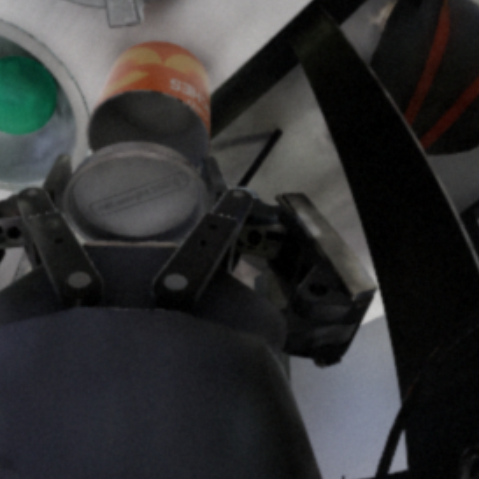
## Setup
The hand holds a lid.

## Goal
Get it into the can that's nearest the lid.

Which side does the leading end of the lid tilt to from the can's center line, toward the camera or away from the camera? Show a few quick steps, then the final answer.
If it were straight, the lid would be seen about 48° from end-on
It's seen about 44° from end-on
Its rear end leans 48 - 44 = 4° toward the camera, so its leading end points away from the camera
Answer: away

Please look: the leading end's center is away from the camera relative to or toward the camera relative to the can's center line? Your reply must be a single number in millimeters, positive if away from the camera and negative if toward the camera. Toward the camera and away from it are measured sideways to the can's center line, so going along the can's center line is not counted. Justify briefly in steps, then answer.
Leading end at [136, 194], can at [147, 142]
Gap along the axis ≈ 33.6 mm
Pushed straight in, it lands at [146, 147]
Its miss has a component of 5.3 px away from the camera
Scale that way ≈ 1.46 px/mm
Offset = 5.3 / 1.46 = 3.6 mm
Answer: 3.6

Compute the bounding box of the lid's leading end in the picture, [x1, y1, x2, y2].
[70, 141, 201, 236]

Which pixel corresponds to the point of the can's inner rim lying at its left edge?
[88, 129]

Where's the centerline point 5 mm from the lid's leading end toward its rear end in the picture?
[136, 202]

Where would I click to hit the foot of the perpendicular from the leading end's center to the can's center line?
[137, 189]
